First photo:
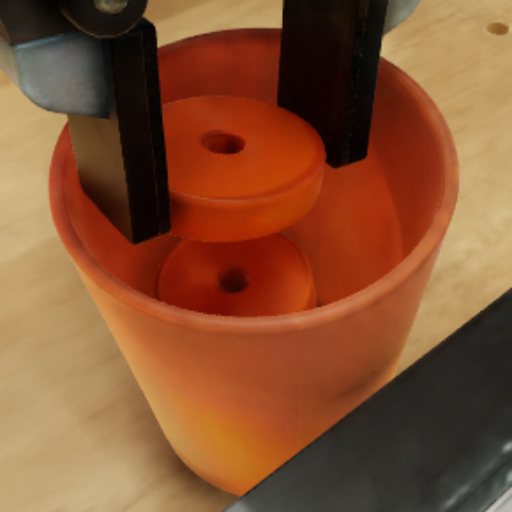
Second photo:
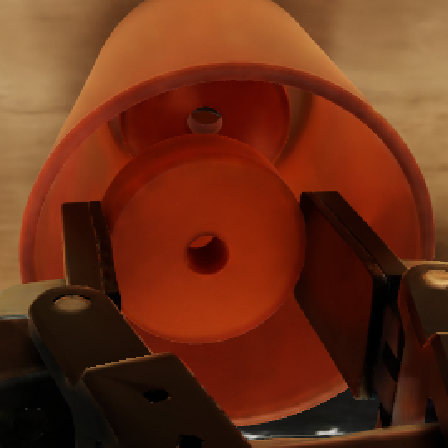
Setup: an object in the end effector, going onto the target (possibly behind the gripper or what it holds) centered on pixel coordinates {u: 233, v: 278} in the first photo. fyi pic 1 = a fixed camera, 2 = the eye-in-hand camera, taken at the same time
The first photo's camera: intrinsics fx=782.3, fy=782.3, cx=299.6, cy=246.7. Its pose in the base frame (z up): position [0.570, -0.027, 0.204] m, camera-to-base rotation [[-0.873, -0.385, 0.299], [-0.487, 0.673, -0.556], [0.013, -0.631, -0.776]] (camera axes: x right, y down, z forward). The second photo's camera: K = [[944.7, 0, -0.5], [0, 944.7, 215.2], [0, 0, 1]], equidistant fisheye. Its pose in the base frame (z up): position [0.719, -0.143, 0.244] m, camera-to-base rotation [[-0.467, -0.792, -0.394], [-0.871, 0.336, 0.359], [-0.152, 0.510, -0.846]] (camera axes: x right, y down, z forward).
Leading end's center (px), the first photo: (221, 185)
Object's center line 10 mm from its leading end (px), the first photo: (221, 140)
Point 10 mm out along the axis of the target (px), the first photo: (230, 251)
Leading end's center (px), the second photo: (195, 229)
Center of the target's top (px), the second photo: (205, 123)
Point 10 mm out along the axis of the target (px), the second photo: (207, 143)
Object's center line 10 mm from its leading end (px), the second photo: (206, 252)
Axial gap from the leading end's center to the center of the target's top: 37.0 mm
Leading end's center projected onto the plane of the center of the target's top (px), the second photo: (191, 140)
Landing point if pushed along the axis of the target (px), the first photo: (232, 297)
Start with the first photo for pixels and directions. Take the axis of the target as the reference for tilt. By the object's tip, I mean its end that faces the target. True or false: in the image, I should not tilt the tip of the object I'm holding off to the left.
True
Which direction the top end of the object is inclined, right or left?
It is inclined to the right.
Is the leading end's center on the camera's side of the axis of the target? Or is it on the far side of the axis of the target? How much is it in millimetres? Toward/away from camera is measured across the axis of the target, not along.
5.2 mm to the camera's side
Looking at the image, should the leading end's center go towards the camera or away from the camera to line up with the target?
Away
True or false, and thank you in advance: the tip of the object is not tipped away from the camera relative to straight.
True
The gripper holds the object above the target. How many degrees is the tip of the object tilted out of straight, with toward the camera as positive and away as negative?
+12°
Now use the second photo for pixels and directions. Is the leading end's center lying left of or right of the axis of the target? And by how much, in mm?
3.5 mm left
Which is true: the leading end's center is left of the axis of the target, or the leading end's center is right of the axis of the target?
Left
